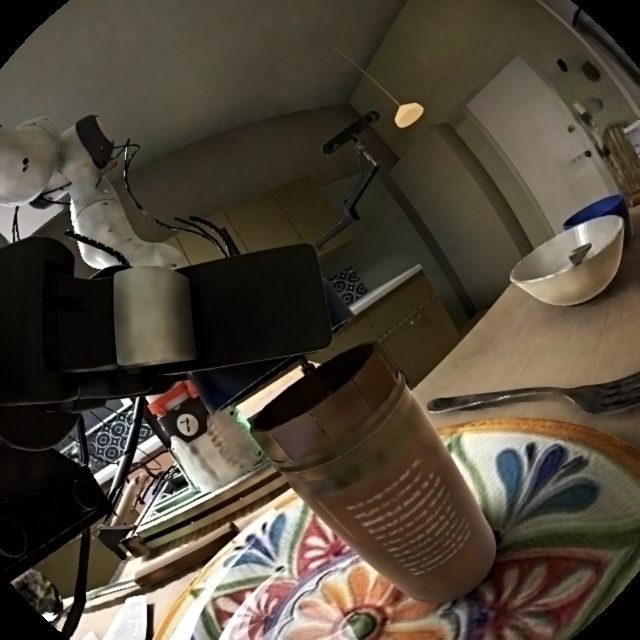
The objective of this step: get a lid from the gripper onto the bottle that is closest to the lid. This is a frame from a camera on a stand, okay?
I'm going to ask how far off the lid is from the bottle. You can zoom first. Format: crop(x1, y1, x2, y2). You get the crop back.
crop(130, 240, 440, 550)
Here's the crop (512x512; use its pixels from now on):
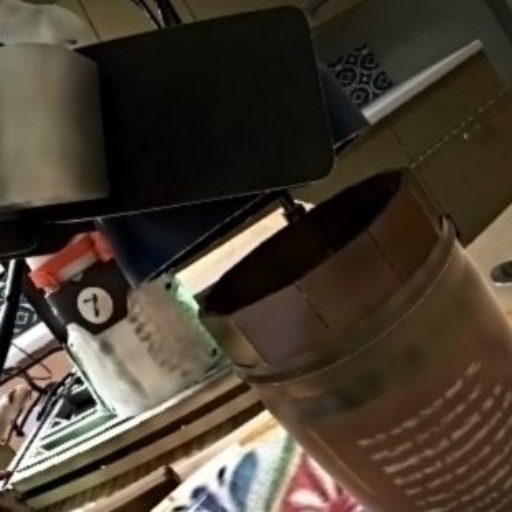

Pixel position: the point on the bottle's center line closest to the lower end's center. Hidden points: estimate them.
[274, 198]

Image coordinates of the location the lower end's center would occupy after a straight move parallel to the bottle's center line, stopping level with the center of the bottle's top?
[279, 246]

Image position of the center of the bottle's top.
[300, 236]

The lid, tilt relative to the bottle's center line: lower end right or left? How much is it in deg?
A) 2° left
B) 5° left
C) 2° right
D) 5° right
C

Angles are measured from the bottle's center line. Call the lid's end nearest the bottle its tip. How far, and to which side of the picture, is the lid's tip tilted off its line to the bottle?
2° to the right

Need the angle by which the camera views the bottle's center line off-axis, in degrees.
79

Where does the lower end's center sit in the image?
[254, 209]

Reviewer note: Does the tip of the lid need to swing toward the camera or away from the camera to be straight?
The tip needs to swing 7° away from the camera.

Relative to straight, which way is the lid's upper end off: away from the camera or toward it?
Its upper end is off away from the camera.

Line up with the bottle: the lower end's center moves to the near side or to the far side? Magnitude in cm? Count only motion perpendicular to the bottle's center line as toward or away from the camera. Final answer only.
0.3 cm to the near side

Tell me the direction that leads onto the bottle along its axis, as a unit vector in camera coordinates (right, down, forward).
[0.54, 0.84, 0.02]

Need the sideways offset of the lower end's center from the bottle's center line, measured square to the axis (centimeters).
0.5
